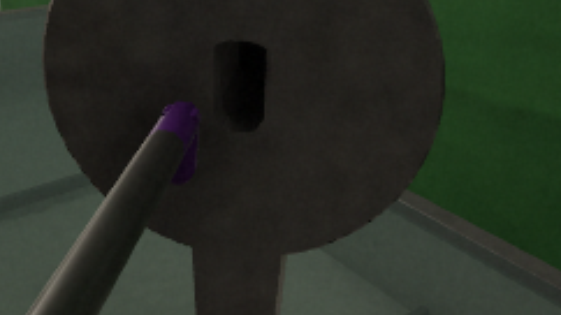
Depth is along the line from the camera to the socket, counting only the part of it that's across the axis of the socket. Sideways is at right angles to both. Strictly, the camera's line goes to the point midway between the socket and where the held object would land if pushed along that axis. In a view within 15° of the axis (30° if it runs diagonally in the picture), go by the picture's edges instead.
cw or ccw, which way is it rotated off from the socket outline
cw
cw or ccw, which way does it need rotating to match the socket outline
ccw
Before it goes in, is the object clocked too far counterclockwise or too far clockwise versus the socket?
clockwise
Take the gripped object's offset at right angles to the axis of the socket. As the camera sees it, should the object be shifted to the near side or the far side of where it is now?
the near side
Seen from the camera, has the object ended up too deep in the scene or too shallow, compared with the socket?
Too deep
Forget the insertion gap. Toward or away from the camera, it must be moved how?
Toward the camera
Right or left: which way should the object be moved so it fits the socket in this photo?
right
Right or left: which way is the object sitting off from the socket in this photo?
left
